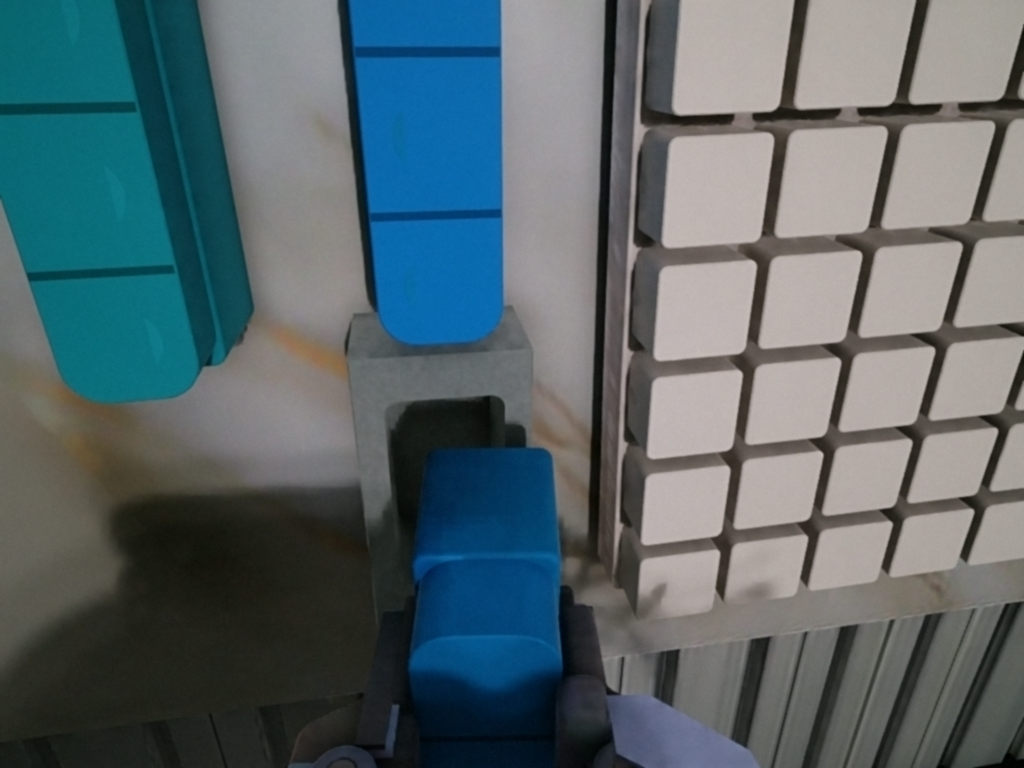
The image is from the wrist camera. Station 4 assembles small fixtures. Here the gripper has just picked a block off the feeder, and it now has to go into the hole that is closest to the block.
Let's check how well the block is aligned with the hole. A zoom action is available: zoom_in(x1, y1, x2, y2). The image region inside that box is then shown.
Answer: zoom_in(170, 228, 710, 768)
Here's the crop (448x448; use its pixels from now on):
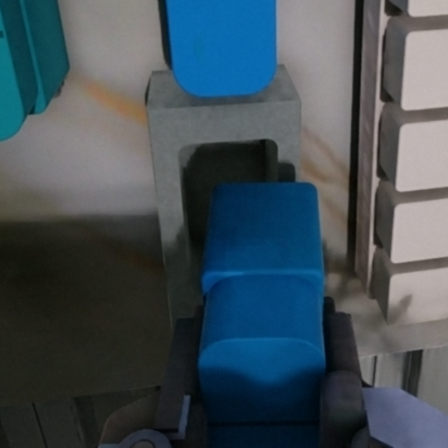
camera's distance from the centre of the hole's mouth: 20.6 cm
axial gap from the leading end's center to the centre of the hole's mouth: 21.5 mm

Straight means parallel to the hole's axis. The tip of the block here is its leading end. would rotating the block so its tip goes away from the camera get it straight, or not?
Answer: yes

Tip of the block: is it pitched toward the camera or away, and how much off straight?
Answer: Toward, 3.1°

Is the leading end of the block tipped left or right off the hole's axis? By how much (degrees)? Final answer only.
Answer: right, 8.7°

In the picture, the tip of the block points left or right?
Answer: right

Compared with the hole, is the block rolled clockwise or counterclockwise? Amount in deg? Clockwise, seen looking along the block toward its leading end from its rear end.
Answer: counterclockwise, 0.7°
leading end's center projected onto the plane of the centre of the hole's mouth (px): (258, 223)

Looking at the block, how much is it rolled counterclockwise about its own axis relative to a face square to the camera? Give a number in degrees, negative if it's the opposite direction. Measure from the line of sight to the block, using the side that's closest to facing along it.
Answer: 1.8
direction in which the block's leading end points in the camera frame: [-0.01, -0.50, 0.86]
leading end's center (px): (266, 260)
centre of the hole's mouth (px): (231, 222)

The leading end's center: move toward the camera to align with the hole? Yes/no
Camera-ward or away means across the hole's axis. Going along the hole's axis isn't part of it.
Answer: yes

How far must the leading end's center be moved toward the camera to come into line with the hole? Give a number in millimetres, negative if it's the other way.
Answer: 2.7
